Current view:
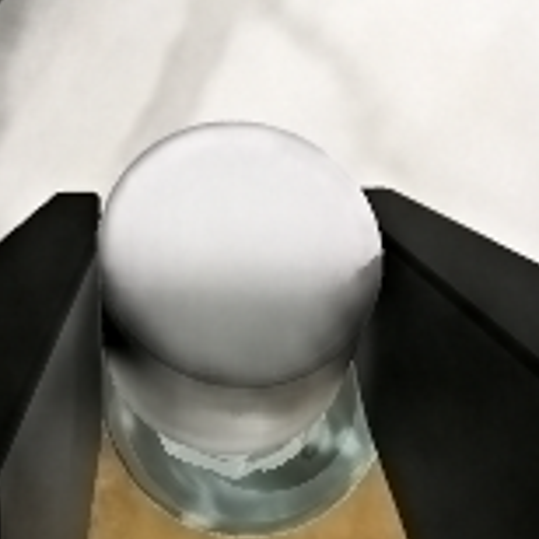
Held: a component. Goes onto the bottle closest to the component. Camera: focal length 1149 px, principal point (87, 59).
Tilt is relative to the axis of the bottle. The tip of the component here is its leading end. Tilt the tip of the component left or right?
Right
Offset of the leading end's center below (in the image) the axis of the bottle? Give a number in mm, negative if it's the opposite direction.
-5
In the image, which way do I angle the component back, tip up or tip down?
Tip up
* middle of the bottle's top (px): (227, 382)
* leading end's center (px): (224, 330)
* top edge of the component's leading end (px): (218, 217)
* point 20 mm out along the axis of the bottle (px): (214, 379)
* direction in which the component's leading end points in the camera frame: [0.05, 0.53, 0.85]
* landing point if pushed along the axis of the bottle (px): (229, 334)
